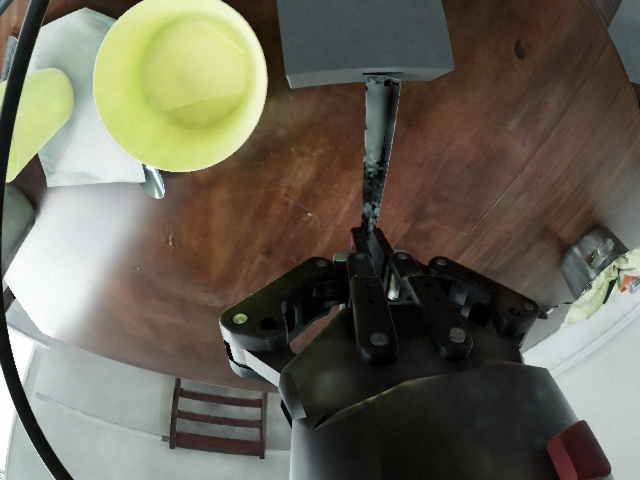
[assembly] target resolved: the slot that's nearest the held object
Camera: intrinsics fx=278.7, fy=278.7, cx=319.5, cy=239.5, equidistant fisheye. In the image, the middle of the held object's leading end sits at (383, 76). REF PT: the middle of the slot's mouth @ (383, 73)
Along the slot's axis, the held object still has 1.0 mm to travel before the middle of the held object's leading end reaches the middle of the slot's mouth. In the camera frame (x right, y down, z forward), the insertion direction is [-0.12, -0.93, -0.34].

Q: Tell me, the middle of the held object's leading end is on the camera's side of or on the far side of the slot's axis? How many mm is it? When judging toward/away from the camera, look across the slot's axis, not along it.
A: Can't tell exactly from this view: somewhere between 4.0 mm to the camera's side and 6.0 mm to the far side. A closer look or another angle would help.
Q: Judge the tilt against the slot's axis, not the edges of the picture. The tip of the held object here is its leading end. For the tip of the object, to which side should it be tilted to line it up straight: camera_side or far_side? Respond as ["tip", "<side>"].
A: ["tip", "far_side"]
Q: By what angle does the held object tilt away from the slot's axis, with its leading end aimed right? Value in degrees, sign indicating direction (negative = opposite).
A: 11
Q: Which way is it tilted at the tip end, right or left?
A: right
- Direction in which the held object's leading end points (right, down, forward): [0.03, -0.86, -0.50]
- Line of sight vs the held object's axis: 86°
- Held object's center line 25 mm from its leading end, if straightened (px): (389, 123)
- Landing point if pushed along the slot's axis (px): (383, 74)
